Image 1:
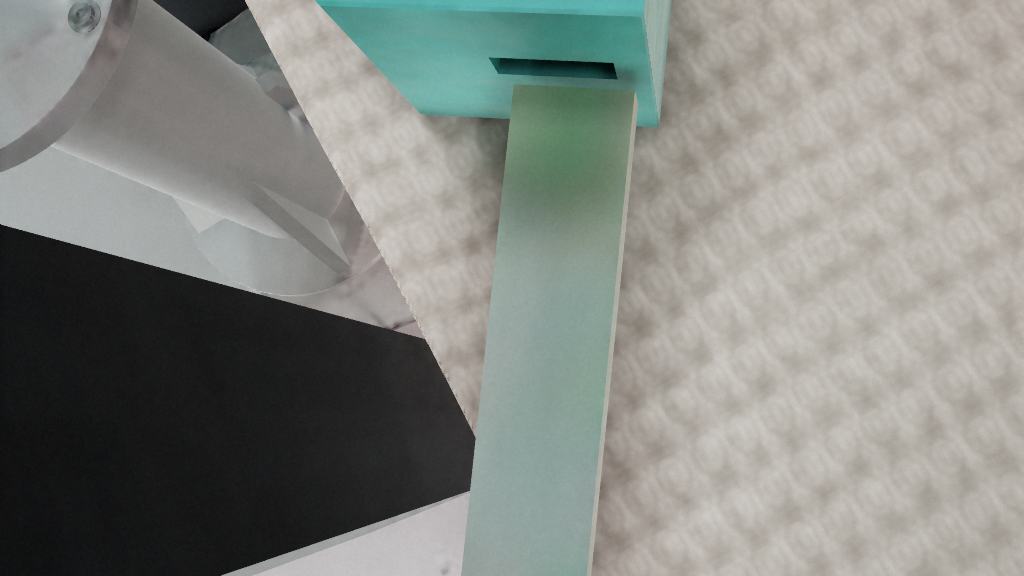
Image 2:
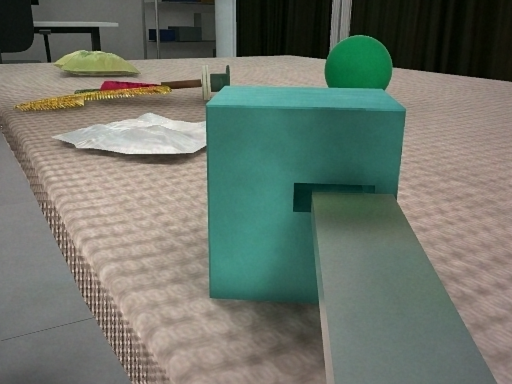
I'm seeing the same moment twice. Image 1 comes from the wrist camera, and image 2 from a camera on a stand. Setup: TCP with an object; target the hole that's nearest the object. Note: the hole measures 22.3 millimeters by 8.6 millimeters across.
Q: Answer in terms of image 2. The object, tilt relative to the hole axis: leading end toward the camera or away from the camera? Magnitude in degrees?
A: 0 degrees
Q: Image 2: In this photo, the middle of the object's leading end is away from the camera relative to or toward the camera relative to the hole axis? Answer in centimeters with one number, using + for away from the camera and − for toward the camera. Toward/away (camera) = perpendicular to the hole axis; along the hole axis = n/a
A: 0.18
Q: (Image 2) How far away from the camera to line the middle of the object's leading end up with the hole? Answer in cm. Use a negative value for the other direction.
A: -0.18
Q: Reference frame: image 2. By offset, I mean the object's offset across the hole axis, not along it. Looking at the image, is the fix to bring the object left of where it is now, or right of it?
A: The fix is to bring it left.
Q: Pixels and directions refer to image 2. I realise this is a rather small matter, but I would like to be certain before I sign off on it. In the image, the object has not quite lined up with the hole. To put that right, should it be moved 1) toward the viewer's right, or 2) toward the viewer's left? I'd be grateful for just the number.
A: 2
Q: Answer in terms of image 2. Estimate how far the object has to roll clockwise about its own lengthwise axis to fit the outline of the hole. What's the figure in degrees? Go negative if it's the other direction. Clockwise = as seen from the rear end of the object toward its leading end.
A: 0
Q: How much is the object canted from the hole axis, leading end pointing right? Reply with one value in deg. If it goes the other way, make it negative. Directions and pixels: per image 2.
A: 0
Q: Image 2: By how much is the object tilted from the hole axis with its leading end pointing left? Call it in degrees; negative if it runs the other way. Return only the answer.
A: 0
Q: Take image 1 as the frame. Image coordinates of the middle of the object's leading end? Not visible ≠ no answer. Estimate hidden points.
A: (576, 93)
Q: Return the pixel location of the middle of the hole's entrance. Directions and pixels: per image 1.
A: (553, 68)
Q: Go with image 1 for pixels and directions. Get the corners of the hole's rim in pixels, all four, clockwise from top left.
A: (488, 57), (613, 62), (617, 79), (498, 73)
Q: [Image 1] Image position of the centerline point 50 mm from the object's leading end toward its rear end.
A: (548, 373)
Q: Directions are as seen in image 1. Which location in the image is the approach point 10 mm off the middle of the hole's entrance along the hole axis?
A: (547, 122)
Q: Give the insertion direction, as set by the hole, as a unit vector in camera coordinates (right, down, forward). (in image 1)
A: [0.11, -0.99, 0.11]
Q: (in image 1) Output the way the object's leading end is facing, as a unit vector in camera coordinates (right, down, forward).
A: [0.11, -0.99, 0.10]
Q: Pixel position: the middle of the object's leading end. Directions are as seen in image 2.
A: (351, 206)
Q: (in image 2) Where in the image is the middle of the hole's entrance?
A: (333, 198)
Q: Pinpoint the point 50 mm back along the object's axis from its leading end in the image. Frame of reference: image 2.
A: (381, 304)
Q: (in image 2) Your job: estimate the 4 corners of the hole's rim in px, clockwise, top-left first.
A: (293, 182), (375, 185), (372, 214), (292, 211)
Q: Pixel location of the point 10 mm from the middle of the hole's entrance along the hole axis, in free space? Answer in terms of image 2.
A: (336, 211)
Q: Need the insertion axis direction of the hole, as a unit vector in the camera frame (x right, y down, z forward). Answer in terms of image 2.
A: [0.07, -0.32, 0.94]
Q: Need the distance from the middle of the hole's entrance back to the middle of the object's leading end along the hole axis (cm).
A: 0.42 cm
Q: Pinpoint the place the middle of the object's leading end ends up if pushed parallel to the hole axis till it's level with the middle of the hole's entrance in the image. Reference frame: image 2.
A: (349, 201)
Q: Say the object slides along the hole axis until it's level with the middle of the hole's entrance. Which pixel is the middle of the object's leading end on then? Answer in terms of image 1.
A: (579, 70)
